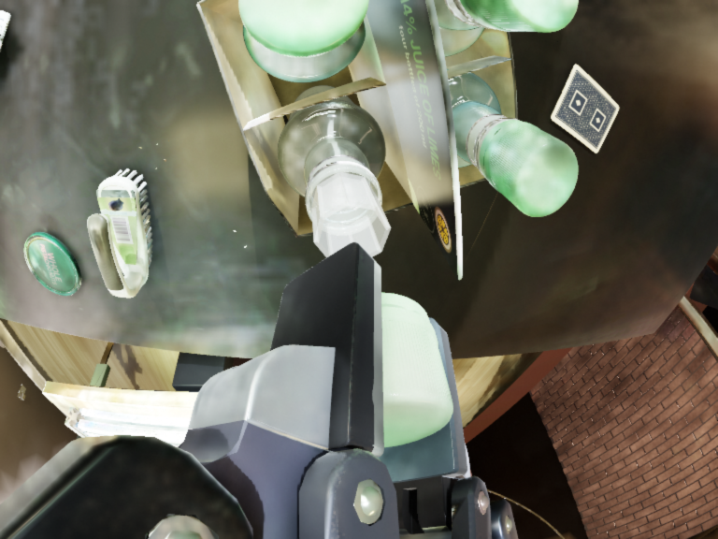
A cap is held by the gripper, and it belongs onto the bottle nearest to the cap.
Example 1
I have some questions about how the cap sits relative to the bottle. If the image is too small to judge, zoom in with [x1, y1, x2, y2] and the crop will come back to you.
[220, 200, 550, 530]
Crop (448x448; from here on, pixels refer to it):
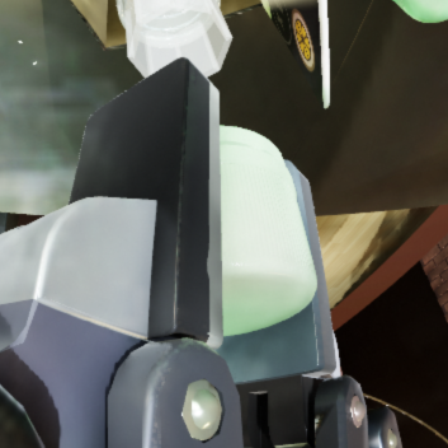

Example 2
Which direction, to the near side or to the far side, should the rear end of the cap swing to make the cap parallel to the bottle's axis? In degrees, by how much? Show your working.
Leading end at (209, 180)
20 mm back along its center line: (223, 292)
If it were straight, that would be at (236, 291)
The difference has a component of 1.2 px to the near side
At about 2.7 px/mm, that's 1.2 / 2.7 = 0.4 mm
Its rear end leans asin(0.4 / 20) = 1° that way, so its leading end points to the far side
So: 1° to the far side

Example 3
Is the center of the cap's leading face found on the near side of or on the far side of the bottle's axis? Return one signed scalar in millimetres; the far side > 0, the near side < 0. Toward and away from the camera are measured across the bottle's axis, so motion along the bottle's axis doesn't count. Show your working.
Leading end at (209, 180), bottle at (180, 47)
Gap along the axis ≈ 25.9 mm
Pushed straight on, it lands at (185, 82)
Its miss has a component of 35.1 px to the far side
Scale that way ≈ 4.01 px/mm
Offset = 35.1 / 4.01 = 8.8 mm
So: 8.8
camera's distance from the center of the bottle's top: 8.3 cm
